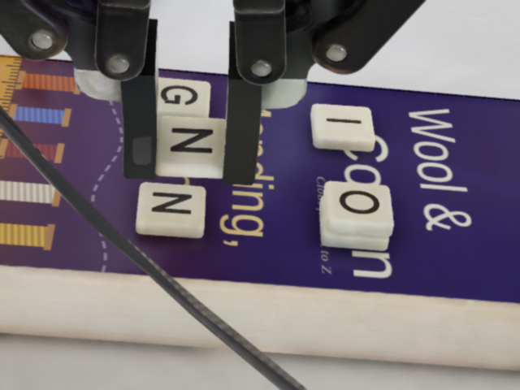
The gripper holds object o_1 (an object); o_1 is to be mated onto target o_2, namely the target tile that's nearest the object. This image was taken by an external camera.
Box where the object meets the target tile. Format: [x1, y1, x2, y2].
[30, 70, 260, 300]
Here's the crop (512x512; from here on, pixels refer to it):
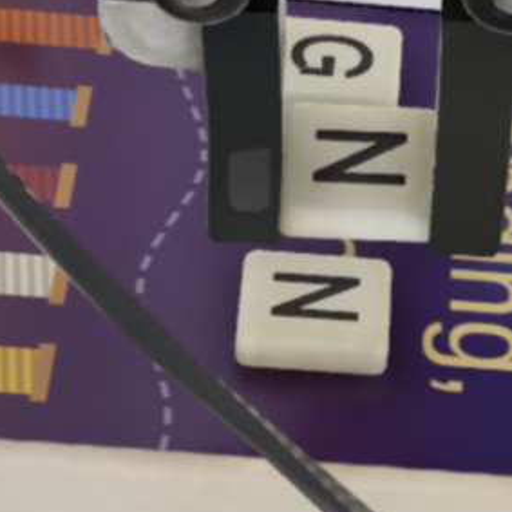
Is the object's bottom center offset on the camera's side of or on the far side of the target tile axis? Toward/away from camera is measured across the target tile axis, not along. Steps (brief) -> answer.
Bottom at (359, 183), target tile at (315, 297)
Gap along the axis ≈ 22.7 mm
Pushed straight on, it lands at (347, 326)
Its miss has a component of 26.3 px towards the camera
Scale that way ≈ 4.94 px/mm
Offset = 26.3 / 4.94 = 5.3 mm
So: Camera's side
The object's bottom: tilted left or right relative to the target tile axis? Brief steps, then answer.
Bottom at (359, 183)
10 mm back along its center line: (361, 125)
If it were straight, that would be at (365, 116)
The difference has a component of 3.2 px left
At about 8.34 px/mm, that's 3.2 / 8.34 = 0.4 mm
Its upper end leans asin(0.4 / 10) = 2° that way, so its bottom points right
So: Right
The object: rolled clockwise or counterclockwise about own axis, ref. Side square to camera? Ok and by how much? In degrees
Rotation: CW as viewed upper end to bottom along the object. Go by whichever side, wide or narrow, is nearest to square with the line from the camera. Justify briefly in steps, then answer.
Across its bottom, its midline runs from (280, 179) to (438, 186)
Square to the camera, that would run from (280, 180) to (438, 185)
So it's rolled about 1° clockwise
So: Clockwise, 1°
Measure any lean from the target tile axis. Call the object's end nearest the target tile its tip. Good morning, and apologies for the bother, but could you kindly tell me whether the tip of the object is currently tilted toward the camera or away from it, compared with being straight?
Away
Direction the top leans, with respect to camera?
Toward the camera.
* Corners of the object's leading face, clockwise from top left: (284, 124), (439, 130), (436, 243), (276, 237)
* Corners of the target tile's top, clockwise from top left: (244, 245), (392, 256), (389, 351), (235, 339)
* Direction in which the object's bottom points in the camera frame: [-0.06, 0.67, 0.74]
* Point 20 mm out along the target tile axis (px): (325, 172)
